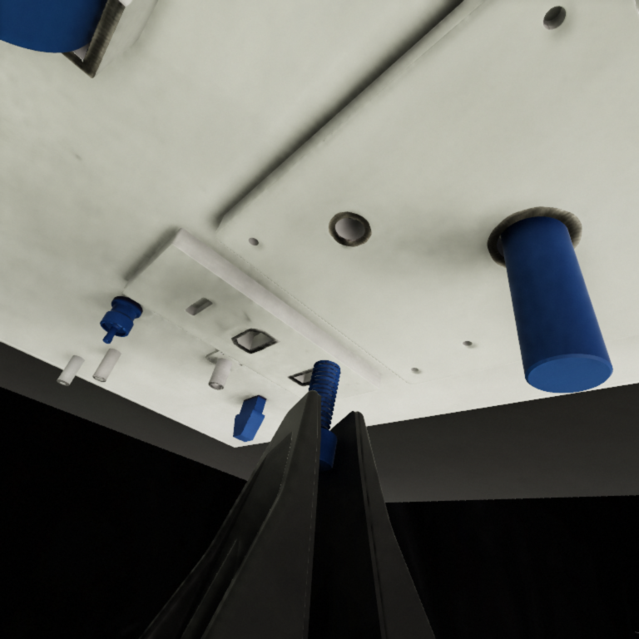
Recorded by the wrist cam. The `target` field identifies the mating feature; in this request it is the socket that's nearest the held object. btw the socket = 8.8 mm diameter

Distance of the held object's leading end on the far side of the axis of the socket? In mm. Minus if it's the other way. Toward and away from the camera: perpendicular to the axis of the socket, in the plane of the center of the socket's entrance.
22
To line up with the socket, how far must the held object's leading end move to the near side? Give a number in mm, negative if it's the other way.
22
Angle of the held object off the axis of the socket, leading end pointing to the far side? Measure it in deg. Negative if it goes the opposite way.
1
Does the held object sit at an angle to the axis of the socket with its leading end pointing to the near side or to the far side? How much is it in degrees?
1 degree to the far side
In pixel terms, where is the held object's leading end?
(327, 367)
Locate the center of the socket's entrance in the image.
(349, 230)
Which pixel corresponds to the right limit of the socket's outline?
(364, 233)
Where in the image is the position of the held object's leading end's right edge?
(341, 370)
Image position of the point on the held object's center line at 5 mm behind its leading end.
(324, 382)
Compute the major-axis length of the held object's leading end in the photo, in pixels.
28
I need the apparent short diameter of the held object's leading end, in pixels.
14
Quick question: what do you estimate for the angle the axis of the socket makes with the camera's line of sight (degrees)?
42
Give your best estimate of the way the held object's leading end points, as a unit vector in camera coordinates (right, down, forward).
[0.19, -0.79, 0.58]
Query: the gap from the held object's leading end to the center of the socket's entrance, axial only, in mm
34
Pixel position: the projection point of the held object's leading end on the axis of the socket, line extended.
(328, 322)
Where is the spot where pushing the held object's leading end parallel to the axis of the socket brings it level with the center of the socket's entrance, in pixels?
(346, 280)
